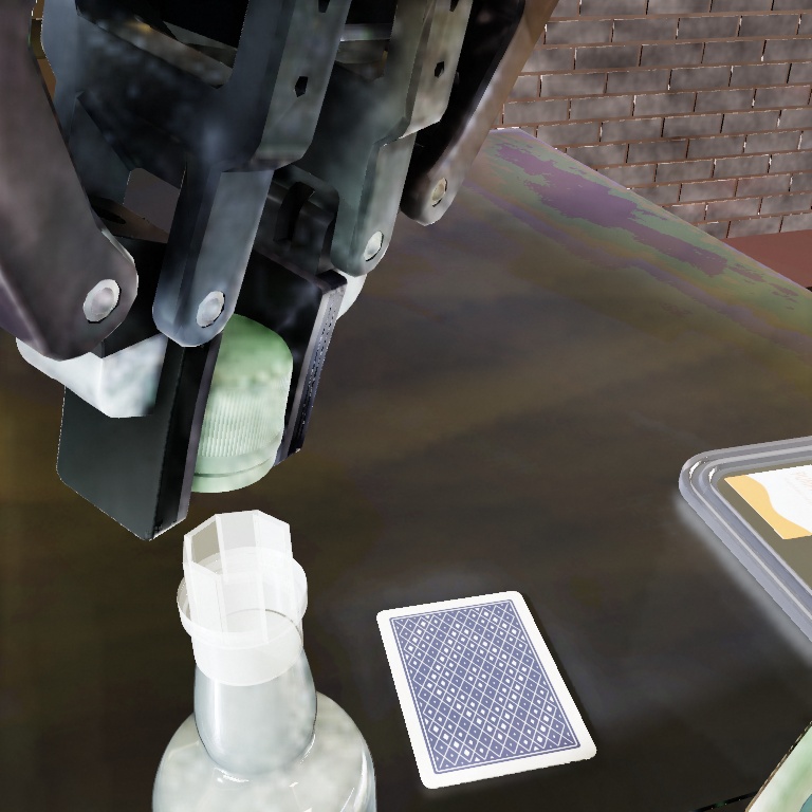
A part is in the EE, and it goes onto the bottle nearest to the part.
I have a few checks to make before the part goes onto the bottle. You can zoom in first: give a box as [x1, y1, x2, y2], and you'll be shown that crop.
[30, 300, 330, 600]
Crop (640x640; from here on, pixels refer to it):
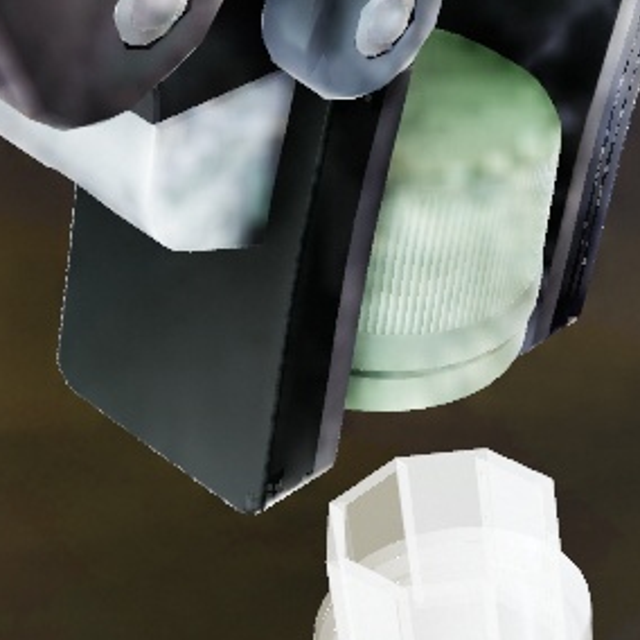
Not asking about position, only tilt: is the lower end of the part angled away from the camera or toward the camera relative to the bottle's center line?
away
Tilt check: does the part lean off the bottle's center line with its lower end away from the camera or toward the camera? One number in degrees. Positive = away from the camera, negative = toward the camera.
5.7
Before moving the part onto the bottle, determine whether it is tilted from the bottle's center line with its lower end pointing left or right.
left
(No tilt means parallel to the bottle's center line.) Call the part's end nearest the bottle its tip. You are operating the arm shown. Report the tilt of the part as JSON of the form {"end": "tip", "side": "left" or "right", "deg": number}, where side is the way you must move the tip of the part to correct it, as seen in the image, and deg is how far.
{"end": "tip", "side": "right", "deg": 11.6}
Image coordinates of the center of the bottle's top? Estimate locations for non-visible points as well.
[442, 519]
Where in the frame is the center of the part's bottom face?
[368, 312]
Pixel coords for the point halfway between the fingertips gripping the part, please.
[332, 349]
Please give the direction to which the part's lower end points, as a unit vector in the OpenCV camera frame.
[-0.22, 0.82, 0.53]
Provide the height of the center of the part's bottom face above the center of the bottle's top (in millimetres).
22 mm
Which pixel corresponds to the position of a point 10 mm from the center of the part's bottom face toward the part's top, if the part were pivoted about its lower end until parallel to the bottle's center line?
[353, 202]
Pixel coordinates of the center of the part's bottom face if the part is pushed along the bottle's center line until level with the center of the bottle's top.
[396, 529]
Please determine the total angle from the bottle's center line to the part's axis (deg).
12.9°
